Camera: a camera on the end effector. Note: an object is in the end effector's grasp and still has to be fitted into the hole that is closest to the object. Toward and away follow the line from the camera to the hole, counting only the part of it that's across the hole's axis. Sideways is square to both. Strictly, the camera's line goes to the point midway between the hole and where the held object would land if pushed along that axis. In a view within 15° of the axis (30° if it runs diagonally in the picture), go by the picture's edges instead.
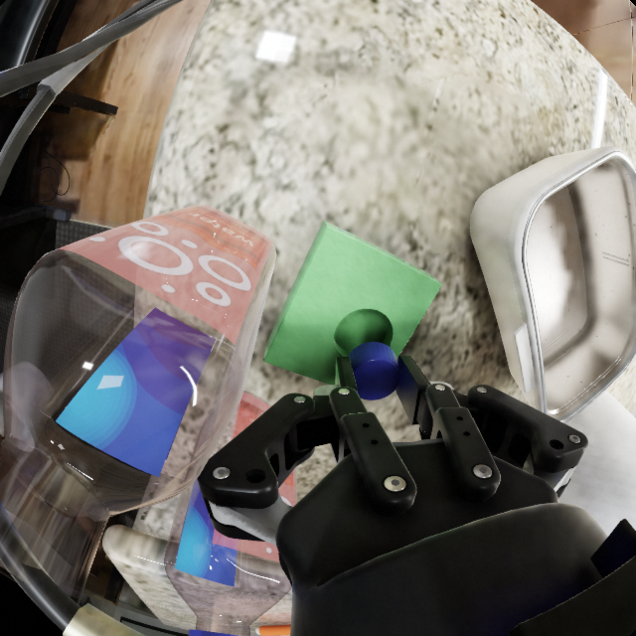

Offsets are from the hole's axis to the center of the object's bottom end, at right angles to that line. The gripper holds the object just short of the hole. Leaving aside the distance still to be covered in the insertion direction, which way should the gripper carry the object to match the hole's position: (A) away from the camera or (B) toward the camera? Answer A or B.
B
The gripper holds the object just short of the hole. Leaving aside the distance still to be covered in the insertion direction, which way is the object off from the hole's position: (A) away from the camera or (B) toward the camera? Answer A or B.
A
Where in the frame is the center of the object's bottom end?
(371, 364)
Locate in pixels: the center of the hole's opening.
(364, 336)
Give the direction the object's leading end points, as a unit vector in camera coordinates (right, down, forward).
[0.01, -0.43, 0.90]
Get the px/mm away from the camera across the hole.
1.5
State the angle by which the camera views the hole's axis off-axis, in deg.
31°
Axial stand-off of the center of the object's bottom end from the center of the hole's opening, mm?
3.4 mm
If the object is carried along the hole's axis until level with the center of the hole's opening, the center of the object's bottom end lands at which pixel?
(369, 361)
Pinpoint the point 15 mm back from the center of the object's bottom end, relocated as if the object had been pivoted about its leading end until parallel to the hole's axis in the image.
(376, 378)
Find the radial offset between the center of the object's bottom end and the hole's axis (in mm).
17.8 mm
